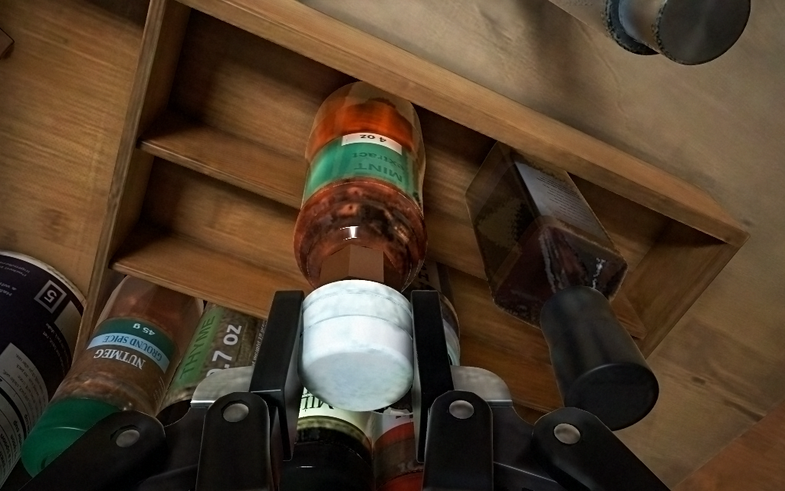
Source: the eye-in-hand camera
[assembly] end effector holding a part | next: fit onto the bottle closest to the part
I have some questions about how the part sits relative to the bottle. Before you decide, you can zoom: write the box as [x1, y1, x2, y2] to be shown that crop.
[220, 170, 430, 380]
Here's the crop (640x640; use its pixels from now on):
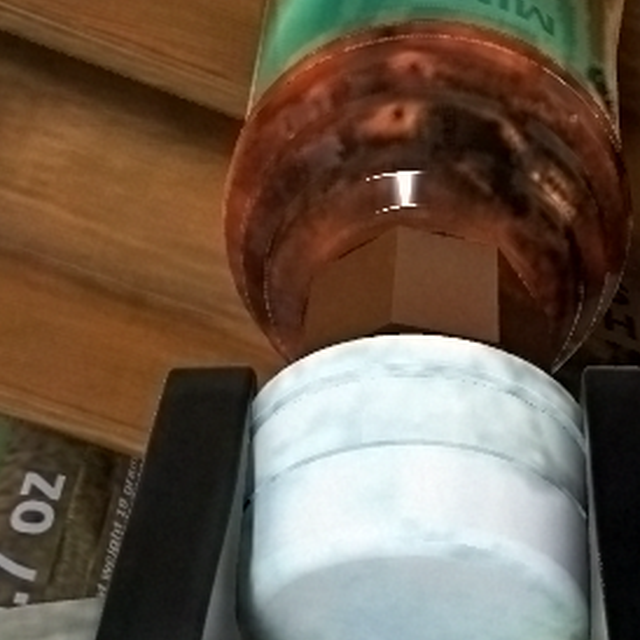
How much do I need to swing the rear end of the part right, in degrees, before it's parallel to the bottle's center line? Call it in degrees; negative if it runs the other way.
-1
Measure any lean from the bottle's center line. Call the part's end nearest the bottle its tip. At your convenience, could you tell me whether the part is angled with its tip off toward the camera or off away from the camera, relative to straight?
Toward
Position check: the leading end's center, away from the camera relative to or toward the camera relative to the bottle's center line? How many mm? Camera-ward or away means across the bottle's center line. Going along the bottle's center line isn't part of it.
toward, 4.0 mm
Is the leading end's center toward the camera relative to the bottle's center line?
yes
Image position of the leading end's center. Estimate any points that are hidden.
(418, 448)
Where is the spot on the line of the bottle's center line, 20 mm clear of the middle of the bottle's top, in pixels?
(409, 591)
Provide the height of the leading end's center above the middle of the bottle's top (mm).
6.9 mm
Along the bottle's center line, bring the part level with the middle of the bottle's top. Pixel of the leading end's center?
(421, 399)
